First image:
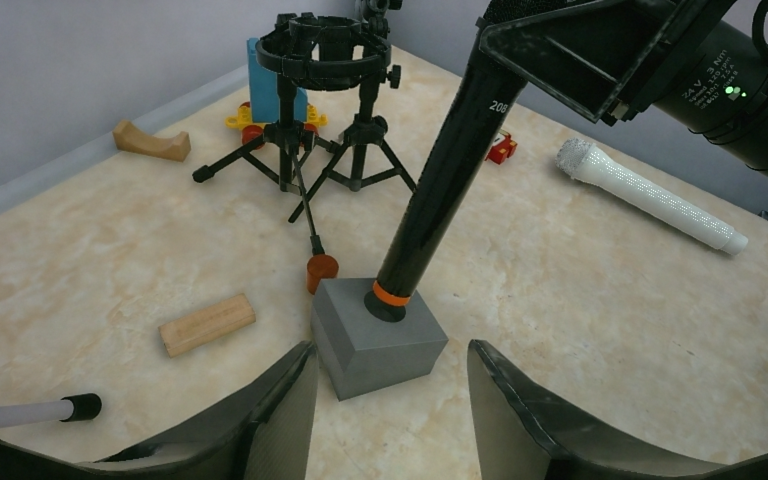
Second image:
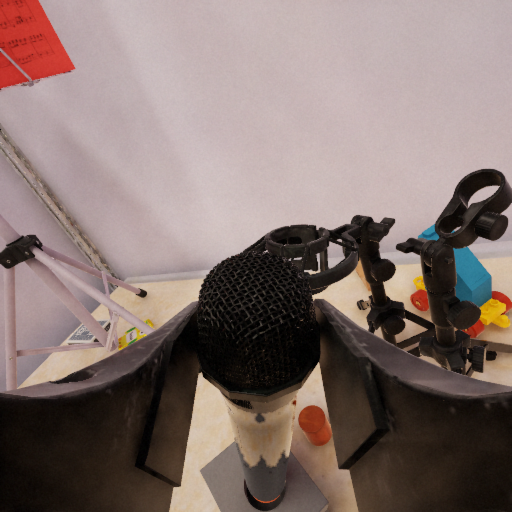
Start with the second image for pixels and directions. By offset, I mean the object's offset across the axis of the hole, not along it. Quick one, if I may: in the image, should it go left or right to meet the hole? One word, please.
left

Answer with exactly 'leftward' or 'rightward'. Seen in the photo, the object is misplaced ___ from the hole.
rightward

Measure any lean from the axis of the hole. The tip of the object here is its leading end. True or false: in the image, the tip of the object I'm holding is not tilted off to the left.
False

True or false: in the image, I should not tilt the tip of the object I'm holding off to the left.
True
